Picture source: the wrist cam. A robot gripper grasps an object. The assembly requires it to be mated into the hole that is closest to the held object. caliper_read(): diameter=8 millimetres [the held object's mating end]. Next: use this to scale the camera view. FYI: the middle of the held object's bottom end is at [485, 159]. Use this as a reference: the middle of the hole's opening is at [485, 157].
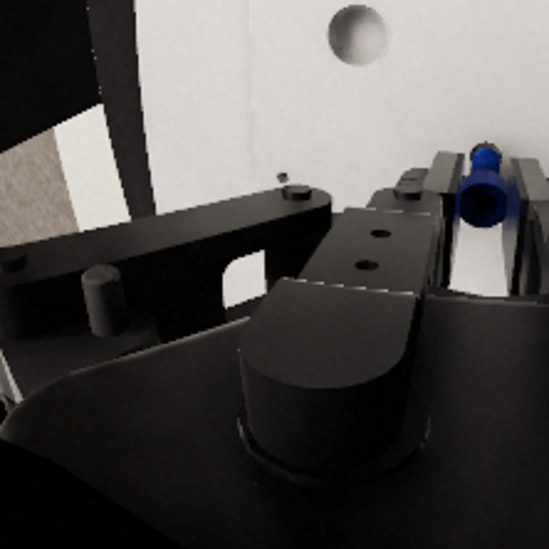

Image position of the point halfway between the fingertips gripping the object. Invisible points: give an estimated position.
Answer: [483, 202]
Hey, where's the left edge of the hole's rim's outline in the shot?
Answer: [470, 155]
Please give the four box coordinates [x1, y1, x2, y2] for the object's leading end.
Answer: [471, 146, 500, 172]
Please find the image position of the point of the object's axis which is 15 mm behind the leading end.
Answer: [484, 182]
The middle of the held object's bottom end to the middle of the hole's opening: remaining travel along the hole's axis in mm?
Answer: 0.8 mm
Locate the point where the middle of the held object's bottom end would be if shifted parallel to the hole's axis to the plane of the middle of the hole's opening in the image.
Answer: [486, 158]
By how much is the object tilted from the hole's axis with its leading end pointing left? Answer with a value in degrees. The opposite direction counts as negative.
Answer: 1
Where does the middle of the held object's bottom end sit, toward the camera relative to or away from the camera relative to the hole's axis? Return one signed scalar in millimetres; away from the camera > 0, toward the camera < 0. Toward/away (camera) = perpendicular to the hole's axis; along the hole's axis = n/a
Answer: 0.4
